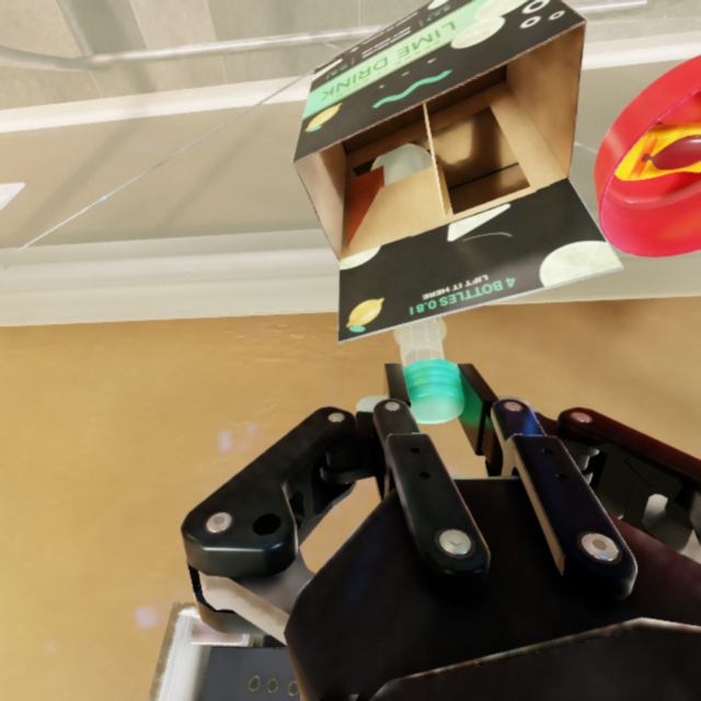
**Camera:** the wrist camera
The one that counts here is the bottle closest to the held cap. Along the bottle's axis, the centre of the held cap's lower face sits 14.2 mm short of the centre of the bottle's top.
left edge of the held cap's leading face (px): [398, 379]

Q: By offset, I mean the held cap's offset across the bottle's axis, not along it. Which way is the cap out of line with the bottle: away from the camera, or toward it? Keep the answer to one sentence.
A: It is out of line toward the camera.

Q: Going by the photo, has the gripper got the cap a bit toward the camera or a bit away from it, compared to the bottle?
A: A bit toward the camera, 7.4 mm.
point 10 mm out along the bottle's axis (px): [424, 377]
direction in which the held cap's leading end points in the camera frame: [0.00, -0.79, 0.61]
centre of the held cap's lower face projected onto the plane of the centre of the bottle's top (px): [425, 349]
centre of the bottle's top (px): [422, 358]
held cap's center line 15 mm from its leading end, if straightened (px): [432, 406]
